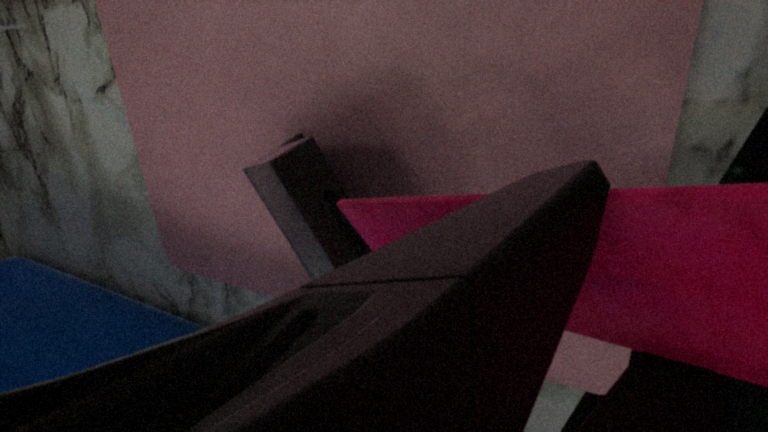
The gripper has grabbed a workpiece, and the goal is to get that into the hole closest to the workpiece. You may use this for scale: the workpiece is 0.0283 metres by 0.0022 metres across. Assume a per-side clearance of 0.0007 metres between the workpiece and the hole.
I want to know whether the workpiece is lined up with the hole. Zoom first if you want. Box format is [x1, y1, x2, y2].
[280, 10, 700, 430]
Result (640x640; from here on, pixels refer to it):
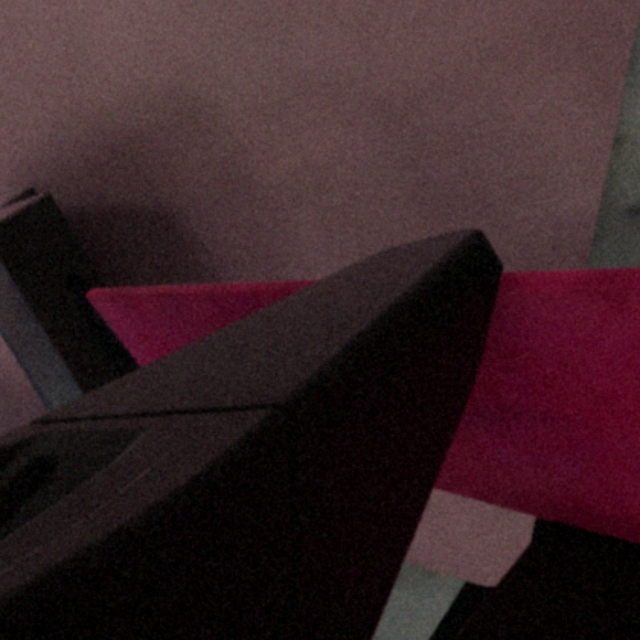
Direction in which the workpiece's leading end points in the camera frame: [-0.39, -0.01, 0.92]
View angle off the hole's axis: 20°
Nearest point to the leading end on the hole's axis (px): [154, 346]
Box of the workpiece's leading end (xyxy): [83, 288, 188, 417]
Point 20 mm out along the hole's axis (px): [145, 345]
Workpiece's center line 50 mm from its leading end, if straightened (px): [285, 380]

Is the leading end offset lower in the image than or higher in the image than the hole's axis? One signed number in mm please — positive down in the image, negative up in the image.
1.8

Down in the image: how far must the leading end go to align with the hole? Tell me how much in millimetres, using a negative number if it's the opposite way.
-1.8
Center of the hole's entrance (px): [108, 339]
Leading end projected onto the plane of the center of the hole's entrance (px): [92, 346]

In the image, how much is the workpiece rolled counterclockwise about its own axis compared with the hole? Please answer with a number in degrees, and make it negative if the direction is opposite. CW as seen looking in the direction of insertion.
8

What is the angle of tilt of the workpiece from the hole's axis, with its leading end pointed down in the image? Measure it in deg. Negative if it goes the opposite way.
1

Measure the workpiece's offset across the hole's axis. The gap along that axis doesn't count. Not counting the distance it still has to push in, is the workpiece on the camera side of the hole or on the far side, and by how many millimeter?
On the camera side, 3.0 mm.

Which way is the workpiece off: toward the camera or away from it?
Toward the camera, 3.0 mm.
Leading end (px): [137, 354]

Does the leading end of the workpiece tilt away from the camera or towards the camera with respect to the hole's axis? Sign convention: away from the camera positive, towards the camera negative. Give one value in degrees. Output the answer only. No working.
0

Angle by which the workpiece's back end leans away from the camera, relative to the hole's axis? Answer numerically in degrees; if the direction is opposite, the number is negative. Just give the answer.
0
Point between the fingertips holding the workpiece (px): [554, 413]
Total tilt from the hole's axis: 1°
